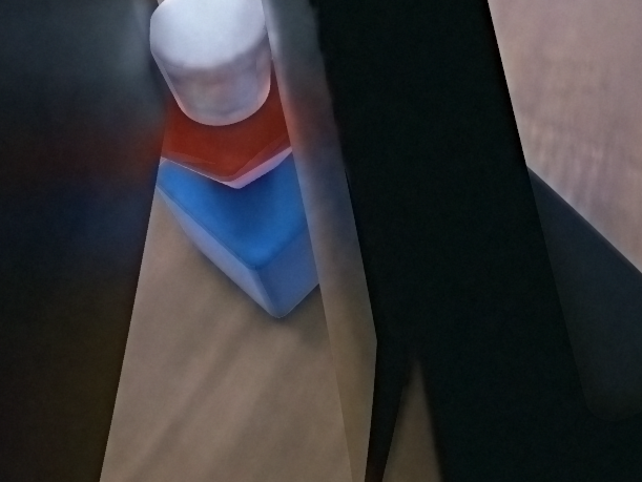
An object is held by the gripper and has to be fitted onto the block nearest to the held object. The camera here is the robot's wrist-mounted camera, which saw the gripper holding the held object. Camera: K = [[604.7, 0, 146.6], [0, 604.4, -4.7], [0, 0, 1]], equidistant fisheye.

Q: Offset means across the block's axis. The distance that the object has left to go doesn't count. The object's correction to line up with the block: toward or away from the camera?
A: Toward

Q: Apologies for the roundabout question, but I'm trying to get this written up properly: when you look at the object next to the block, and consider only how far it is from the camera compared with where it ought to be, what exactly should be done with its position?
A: Move it closer to the camera

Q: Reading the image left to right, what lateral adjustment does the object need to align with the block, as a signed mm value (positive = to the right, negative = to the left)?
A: +3.3 mm

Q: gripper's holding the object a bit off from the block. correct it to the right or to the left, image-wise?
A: to the right

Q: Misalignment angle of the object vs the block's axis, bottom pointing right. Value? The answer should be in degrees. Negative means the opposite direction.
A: -4

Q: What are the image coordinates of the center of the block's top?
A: (261, 158)

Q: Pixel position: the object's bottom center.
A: (237, 151)

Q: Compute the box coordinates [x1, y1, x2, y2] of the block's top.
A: [145, 66, 381, 272]

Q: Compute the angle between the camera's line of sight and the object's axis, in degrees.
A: 34

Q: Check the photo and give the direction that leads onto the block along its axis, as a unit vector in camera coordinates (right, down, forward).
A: [0.31, 0.71, 0.63]

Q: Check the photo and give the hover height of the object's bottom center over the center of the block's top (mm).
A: 1.2

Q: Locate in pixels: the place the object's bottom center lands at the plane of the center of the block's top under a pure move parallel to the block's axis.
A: (239, 154)
